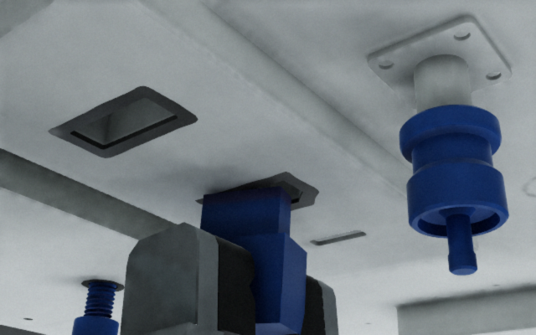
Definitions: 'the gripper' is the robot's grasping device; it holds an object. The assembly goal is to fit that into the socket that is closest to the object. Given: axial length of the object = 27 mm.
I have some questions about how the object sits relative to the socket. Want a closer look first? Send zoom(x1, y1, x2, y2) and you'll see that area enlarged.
zoom(200, 140, 360, 300)
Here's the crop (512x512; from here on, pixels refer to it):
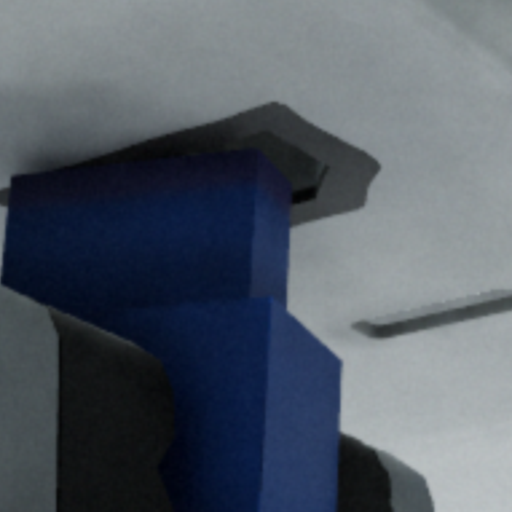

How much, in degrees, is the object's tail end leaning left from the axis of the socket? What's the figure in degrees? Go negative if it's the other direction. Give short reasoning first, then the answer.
Leading end at [157, 185]
10 mm back along its center line: [145, 336]
If it were straight, that would be at [149, 335]
The difference has a component of 3.6 px left
At about 16.36 px/mm, that's 3.6 / 16.36 = 0.2 mm
Its tail end leans asin(0.2 / 10) = 1° that way, so its leading end points right
So: 1

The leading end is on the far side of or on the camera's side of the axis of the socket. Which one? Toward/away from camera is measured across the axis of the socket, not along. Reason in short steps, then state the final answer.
Leading end at [157, 185], socket at [199, 192]
Gap along the axis ≈ 0.6 mm
Pushed straight in, it lands at [157, 177]
Its miss has a component of 12.8 px towards the camera
Scale that way ≈ 6.41 px/mm
Offset = 12.8 / 6.41 = 2.0 mm
So: Camera's side

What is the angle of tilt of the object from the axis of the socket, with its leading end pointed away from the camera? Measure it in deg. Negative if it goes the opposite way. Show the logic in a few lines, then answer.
If it were straight, the object would be seen about 66° from end-on
It's seen about 68° from end-on
Its tail end leans 68 - 66 = 2° away from the camera, so its leading end points towards the camera
So: -2
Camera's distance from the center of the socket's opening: 13.0 cm
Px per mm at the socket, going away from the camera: 6.3
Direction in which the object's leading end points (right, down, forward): [0.06, -0.90, 0.43]
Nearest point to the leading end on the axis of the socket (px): [199, 200]
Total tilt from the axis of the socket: 2°
